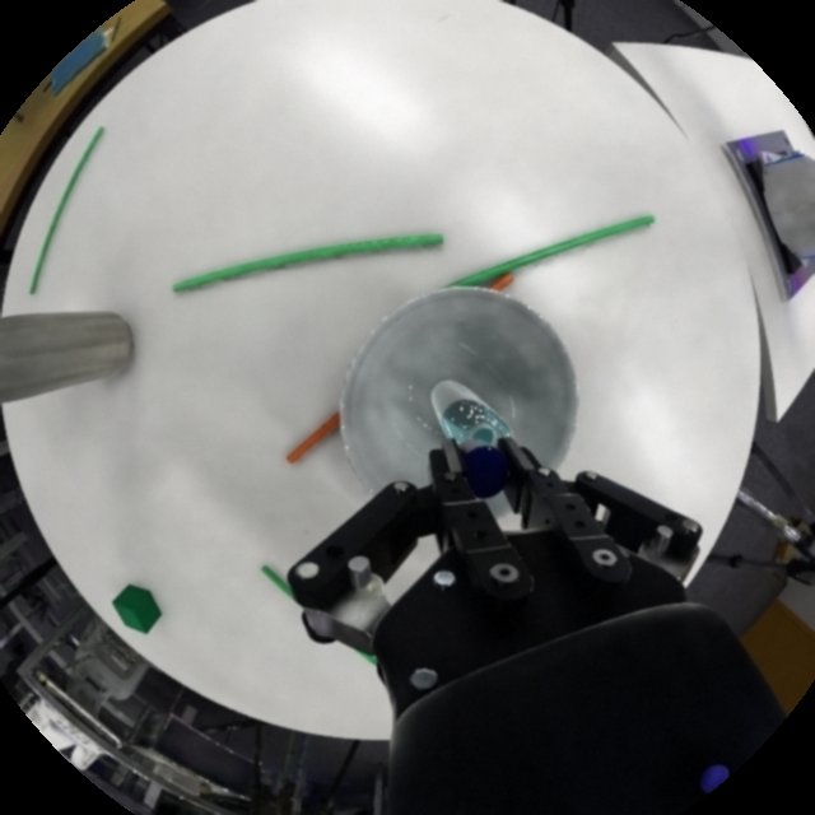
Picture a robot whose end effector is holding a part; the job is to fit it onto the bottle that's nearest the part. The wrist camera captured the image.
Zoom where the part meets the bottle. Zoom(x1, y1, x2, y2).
zoom(410, 390, 540, 520)
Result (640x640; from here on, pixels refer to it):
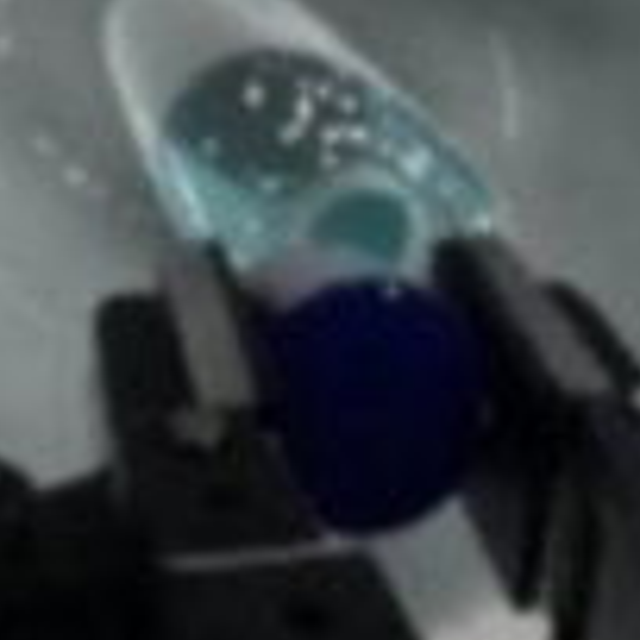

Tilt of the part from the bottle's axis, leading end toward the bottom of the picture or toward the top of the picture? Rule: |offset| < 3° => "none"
down

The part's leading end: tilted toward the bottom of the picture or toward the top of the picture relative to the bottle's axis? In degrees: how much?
9° down

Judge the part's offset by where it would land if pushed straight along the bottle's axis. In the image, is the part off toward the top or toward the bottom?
Bottom

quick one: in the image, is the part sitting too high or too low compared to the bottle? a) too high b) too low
b
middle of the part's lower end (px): (310, 353)
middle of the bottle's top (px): (352, 229)
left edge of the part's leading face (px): (198, 355)
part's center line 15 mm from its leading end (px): (340, 385)
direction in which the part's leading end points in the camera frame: [-0.01, -0.05, 1.00]
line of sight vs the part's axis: 17°
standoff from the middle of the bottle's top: 19 mm
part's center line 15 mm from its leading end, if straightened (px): (339, 408)
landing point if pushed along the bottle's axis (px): (278, 293)
